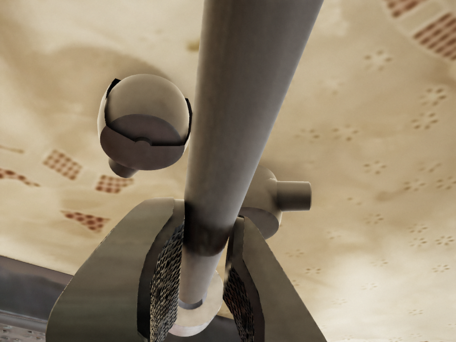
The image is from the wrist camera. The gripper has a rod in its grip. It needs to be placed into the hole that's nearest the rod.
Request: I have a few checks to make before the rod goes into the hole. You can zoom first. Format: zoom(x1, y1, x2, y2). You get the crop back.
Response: zoom(140, 242, 240, 342)
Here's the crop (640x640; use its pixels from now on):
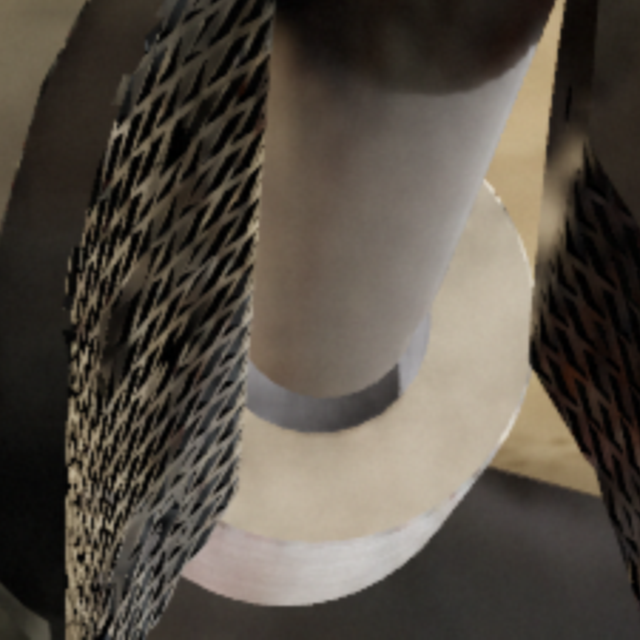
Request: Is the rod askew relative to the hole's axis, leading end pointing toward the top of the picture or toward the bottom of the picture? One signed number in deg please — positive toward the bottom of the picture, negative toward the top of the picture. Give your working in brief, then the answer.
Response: Leading end at [324, 303]
50 mm back along its center line: [368, 127]
If it were straight, that would be at [381, 136]
The difference has a component of 8.5 px toward the top of the picture
At about 18.21 px/mm, that's 8.5 / 18.21 = 0.5 mm
Its back end leans asin(0.5 / 50) = 1° that way, so its leading end points toward the bottom of the picture
Answer: 1
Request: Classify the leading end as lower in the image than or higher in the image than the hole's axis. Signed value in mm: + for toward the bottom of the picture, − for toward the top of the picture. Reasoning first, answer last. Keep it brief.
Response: Leading end at [324, 303], hole at [318, 317]
Gap along the axis ≈ 19.7 mm
Pushed straight in, it lands at [308, 352]
Its miss has a component of 35.0 px toward the bottom of the picture
Scale that way ≈ 13.8 px/mm
Offset = 35.0 / 13.8 = 2.5 mm
Answer: 2.5
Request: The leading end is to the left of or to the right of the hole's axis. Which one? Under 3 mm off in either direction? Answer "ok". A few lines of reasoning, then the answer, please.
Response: Leading end at [324, 303], hole at [318, 317]
Gap along the axis ≈ 19.7 mm
Pushed straight in, it lands at [308, 352]
Its miss has a component of 9.0 px to the left
Scale that way ≈ 13.64 px/mm
Offset = 9.0 / 13.64 = 0.7 mm
Answer: ok
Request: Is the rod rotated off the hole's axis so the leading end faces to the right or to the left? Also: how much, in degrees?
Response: right, 1 degree
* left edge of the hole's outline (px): [203, 314]
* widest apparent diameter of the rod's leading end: 190 px
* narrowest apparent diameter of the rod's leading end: 186 px
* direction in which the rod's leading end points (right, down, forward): [-0.11, 0.40, 0.91]
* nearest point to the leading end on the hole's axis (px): [335, 266]
